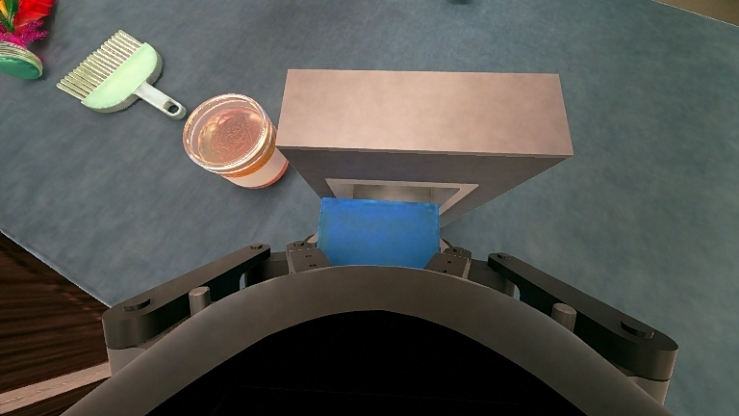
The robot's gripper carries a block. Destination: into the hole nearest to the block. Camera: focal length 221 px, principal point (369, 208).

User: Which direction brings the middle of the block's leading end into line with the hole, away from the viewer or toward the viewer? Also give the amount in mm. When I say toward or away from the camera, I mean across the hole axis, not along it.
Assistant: Unclear from this view: probably between 0.0 mm and 11.0 mm away. I'd look again from closer, or from another side.
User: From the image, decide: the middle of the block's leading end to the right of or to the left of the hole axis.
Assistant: Left
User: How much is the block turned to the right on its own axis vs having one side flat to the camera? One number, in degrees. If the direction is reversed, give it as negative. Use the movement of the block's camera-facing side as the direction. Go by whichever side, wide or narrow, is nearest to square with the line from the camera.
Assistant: +1
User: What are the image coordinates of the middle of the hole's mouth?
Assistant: (394, 202)
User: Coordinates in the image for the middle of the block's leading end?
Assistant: (378, 213)
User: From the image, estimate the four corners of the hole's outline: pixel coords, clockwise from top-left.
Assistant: (339, 183), (461, 188), (431, 214), (352, 211)
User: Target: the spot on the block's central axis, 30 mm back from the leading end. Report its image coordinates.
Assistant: (376, 260)
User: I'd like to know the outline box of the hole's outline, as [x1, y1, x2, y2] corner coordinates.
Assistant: [339, 183, 461, 214]
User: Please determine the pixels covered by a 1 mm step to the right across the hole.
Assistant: 1.4
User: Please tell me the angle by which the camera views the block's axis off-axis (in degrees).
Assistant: 77 deg
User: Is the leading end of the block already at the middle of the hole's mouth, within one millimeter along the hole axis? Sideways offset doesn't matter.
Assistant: No
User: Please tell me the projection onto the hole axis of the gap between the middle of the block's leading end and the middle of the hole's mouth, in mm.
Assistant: 9.9 mm
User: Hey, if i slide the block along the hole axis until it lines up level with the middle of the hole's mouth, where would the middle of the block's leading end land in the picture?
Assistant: (379, 199)
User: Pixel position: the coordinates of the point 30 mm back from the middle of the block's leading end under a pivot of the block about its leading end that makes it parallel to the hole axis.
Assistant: (376, 260)
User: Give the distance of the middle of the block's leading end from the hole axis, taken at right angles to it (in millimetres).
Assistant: 11.9 mm
